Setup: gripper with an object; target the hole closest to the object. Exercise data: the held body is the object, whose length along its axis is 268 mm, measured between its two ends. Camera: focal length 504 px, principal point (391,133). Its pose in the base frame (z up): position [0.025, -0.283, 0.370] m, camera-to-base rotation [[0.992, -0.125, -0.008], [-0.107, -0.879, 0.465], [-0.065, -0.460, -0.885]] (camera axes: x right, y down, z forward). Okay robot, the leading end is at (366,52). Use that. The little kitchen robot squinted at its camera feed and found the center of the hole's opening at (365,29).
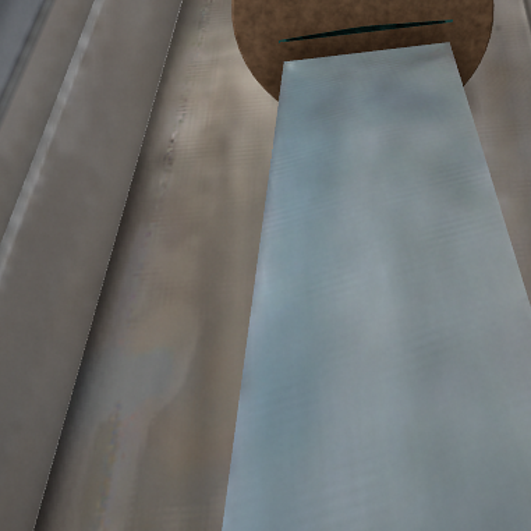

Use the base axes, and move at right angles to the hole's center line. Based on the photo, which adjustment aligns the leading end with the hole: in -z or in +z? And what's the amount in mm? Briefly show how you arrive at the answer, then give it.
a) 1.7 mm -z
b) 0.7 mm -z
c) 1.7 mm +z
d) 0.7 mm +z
Move right ≈ 0.1 mm, along [1.00, -0.03, -0.07]
Move away from the camera ≈ -1.9 mm, along [-0.07, -0.40, -0.91]
z: 0.1 × -0.07 + -1.9 × -0.91 = 1.7 mm
Final answer: c
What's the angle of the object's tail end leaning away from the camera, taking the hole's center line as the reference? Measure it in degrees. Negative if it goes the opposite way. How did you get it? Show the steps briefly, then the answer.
Leading end at (366,52)
50 mm back along its center line: (376,176)
If it were straight, that would be at (374,165)
The difference has a component of 11.5 px away from the camera
At about 3.31 px/mm, that's 11.5 / 3.31 = 3.5 mm
Its tail end leans asin(3.5 / 50) = 4° that way, so its leading end points toward the camera
Final answer: 4
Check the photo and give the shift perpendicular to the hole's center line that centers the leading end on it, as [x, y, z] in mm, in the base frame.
[0.2, 0.8, 1.8]
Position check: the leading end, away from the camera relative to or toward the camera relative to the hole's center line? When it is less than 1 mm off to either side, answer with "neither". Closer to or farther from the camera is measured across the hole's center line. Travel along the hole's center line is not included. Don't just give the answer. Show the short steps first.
Leading end at (366,52), hole at (365,29)
Gap along the axis ≈ 11.2 mm
Pushed straight in, it lands at (365,34)
Its miss has a component of 5.6 px away from the camera
Scale that way ≈ 2.9 px/mm
Offset = 5.6 / 2.9 = 1.9 mm
Final answer: away
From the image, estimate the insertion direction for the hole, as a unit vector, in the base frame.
[0.00, 0.92, -0.40]
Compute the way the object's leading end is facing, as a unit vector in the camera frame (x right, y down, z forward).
[-0.08, -0.68, 0.73]
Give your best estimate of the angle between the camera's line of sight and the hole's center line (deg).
27°
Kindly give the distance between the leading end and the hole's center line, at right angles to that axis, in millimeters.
1.9 mm
